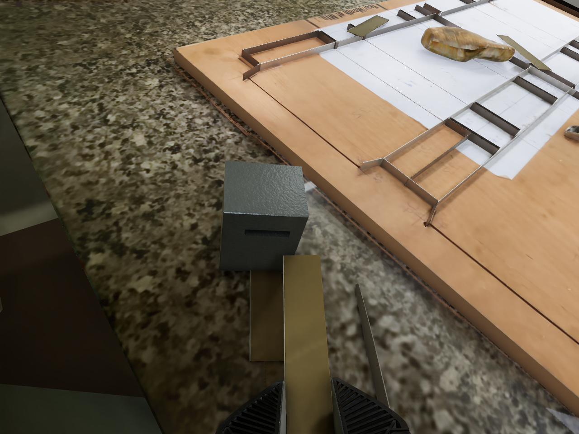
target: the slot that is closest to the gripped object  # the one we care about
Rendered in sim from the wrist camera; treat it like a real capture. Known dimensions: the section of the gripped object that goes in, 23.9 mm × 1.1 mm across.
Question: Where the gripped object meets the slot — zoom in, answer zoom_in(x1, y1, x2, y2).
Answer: zoom_in(190, 210, 400, 420)
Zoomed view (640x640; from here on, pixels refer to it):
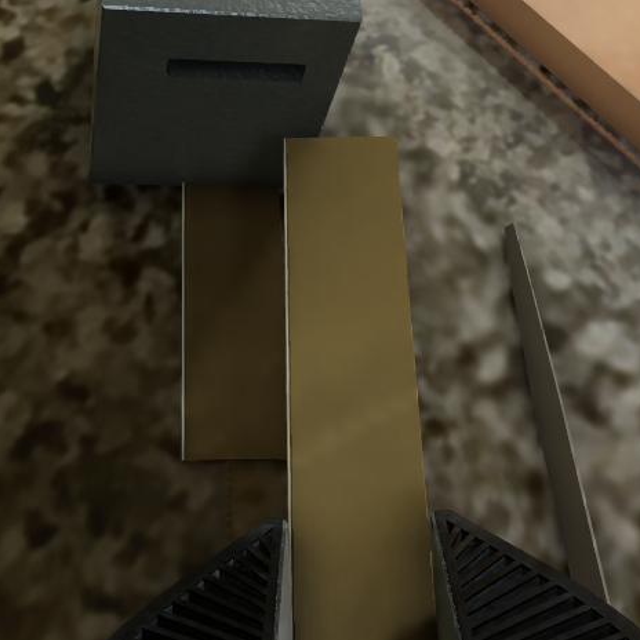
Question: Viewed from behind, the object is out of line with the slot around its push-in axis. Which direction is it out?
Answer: Counterclockwise
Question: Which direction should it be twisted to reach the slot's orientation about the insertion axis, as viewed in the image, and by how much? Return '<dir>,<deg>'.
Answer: clockwise,10.8
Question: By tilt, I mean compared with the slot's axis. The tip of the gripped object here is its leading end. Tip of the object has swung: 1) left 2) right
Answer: 2
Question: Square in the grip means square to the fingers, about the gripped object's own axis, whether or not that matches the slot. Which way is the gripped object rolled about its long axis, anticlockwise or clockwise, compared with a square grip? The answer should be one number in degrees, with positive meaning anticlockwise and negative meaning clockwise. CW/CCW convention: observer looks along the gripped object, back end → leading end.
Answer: -2.6
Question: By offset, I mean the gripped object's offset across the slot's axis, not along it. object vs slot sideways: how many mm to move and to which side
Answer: 20.5 mm, left
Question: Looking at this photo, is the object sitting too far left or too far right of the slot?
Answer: It's sitting too far right.
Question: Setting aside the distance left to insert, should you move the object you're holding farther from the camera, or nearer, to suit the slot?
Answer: Nearer
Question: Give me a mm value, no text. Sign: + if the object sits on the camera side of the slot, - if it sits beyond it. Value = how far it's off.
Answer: -9.5
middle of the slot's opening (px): (236, 70)
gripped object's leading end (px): (339, 138)
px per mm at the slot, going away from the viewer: 2.7
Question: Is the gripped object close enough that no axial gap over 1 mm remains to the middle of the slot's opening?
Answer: no
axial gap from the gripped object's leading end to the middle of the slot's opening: 13.1 mm
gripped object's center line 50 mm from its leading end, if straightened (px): (368, 369)
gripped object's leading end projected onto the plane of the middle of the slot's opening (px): (333, 87)
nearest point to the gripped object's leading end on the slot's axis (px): (239, 122)
